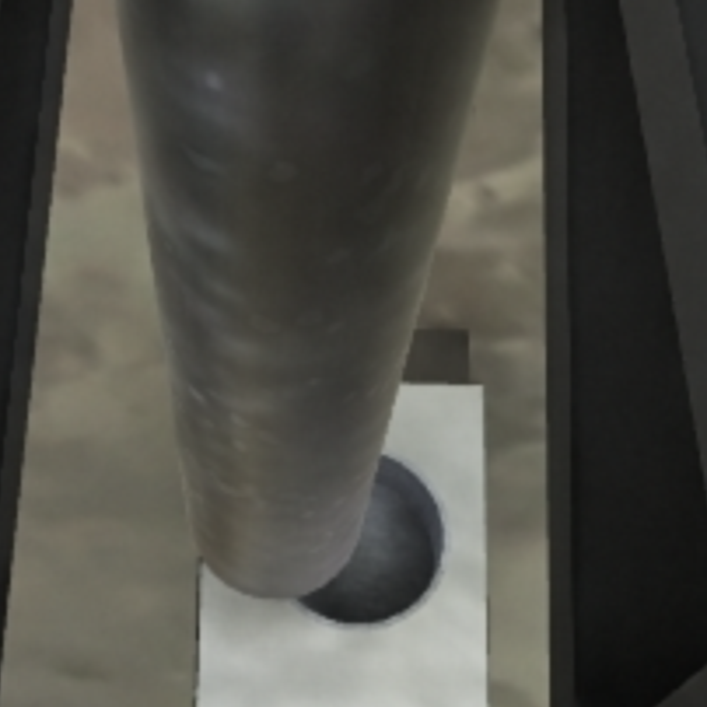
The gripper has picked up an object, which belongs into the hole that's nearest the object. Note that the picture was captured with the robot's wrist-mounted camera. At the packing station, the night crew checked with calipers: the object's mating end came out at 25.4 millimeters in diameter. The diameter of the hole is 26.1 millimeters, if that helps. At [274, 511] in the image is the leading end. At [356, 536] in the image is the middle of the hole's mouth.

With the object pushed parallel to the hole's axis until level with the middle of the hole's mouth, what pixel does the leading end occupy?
[273, 530]
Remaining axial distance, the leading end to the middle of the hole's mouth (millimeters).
Unclear when looking along the axis: roughly 1 to 37 mm. A look from the side would help.
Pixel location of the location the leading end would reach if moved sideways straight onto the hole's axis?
[360, 518]
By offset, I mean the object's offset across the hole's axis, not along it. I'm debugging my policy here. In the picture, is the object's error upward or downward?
Upward
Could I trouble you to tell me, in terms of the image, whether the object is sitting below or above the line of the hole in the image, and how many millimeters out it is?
Above, 1.0 mm
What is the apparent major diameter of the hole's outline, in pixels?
176 px
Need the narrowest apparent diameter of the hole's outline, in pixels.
171 px
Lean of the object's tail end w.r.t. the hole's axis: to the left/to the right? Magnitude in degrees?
0°
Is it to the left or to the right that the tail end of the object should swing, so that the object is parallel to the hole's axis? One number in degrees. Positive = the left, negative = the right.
0
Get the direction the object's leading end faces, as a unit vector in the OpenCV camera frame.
[0.02, 0.36, 0.93]
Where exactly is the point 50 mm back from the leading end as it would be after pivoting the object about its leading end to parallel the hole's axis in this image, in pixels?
[278, 433]
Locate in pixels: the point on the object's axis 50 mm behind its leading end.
[281, 440]
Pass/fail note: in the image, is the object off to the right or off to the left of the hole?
Off to the left
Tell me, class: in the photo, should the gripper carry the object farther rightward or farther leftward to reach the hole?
It should carry it farther rightward.
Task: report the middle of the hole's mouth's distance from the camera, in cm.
35.5 cm
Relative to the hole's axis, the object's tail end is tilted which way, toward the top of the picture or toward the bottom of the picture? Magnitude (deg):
down, 1°
